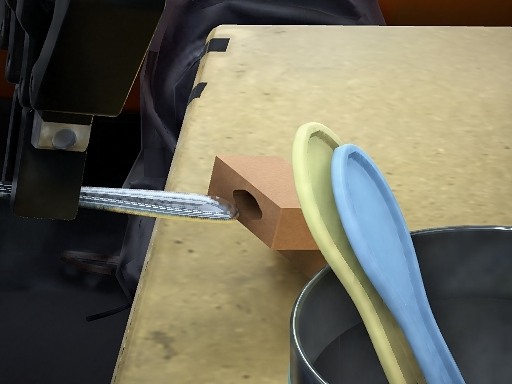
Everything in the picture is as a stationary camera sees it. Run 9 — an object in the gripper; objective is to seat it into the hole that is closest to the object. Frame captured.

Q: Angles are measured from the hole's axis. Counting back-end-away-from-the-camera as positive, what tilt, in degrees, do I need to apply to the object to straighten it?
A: -12 degrees
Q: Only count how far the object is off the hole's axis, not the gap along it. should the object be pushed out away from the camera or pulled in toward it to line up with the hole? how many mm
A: pulled in toward the camera, 1.2 mm
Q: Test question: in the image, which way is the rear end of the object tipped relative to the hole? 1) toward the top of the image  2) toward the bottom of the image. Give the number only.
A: 1
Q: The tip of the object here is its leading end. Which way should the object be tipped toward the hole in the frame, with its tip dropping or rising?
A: rising
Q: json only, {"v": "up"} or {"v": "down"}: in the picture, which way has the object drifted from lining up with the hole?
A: {"v": "down"}
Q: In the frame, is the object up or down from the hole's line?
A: It's down from the line in the frame.
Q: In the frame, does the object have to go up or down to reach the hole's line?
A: It has to go up in the frame.
